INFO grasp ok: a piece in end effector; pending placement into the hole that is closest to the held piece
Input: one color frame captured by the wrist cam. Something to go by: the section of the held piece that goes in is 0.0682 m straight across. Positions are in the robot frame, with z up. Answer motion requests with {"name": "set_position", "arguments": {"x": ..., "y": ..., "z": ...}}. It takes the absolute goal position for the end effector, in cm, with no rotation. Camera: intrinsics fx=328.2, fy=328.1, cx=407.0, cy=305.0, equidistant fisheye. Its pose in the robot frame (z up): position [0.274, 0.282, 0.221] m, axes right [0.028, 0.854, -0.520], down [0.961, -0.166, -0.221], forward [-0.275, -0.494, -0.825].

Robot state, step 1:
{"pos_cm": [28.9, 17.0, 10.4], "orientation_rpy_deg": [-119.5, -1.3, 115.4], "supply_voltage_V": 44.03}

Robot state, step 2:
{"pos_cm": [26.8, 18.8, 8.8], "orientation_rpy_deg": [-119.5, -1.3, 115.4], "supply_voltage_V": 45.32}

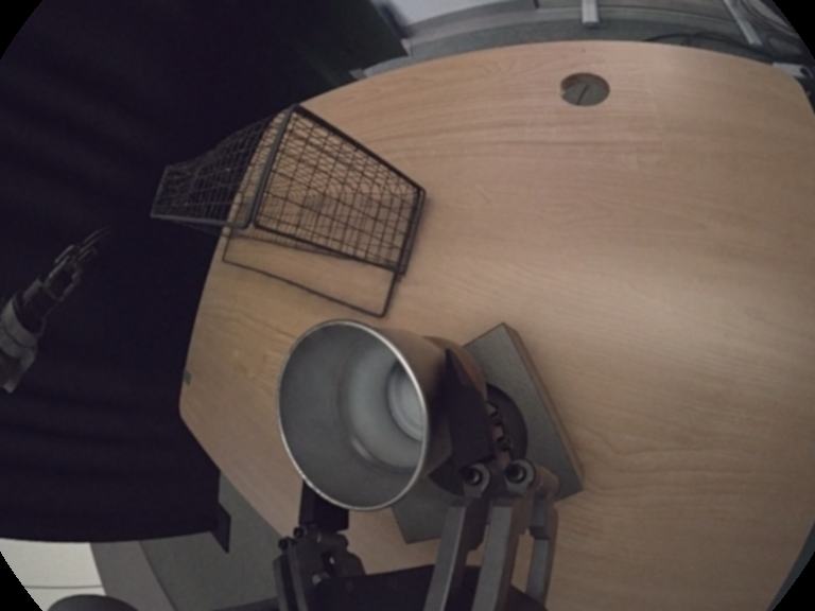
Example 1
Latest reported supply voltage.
45.32 V
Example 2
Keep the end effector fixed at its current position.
{"name": "set_position", "arguments": {"x": 26.8, "y": 18.8, "z": 8.8}}
